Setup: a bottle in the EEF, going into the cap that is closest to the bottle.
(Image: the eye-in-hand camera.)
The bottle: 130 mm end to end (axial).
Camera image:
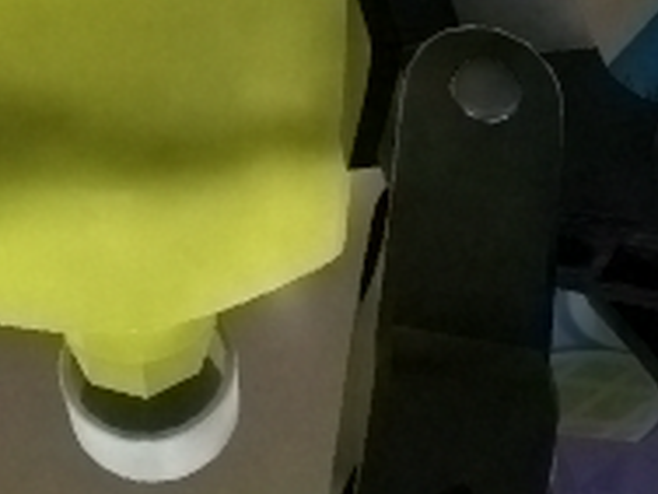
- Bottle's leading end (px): (140, 331)
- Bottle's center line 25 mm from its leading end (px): (125, 234)
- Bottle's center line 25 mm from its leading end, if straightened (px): (122, 234)
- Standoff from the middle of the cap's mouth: 7 mm
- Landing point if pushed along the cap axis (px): (144, 353)
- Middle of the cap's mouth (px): (147, 362)
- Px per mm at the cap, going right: 6.7
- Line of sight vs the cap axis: 29°
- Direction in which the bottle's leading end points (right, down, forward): [0.15, 0.57, 0.81]
